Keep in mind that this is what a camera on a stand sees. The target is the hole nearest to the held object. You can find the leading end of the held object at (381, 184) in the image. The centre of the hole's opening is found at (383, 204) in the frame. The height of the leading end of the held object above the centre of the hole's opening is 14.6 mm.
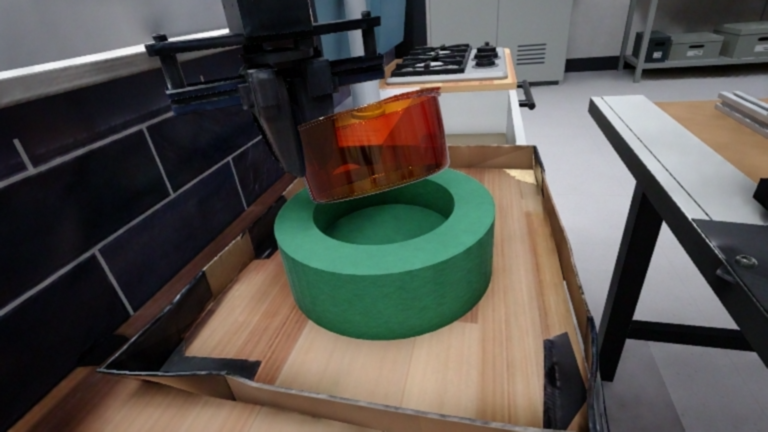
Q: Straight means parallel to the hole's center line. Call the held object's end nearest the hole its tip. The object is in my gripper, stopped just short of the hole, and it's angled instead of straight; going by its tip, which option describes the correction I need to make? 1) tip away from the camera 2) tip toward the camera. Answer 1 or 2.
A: 1
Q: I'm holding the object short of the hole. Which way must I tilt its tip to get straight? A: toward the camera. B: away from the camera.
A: B
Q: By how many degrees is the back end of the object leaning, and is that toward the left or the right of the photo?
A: 8°, toward the left.
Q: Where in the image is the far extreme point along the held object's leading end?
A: (383, 177)
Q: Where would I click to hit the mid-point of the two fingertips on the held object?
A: (303, 167)
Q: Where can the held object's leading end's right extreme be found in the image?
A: (448, 165)
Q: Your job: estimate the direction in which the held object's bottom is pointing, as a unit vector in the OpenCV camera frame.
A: [0.26, 0.95, 0.18]
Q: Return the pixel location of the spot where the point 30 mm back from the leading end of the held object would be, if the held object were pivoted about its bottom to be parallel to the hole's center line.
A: (375, 131)
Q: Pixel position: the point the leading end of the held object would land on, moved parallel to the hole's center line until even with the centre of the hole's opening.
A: (383, 206)
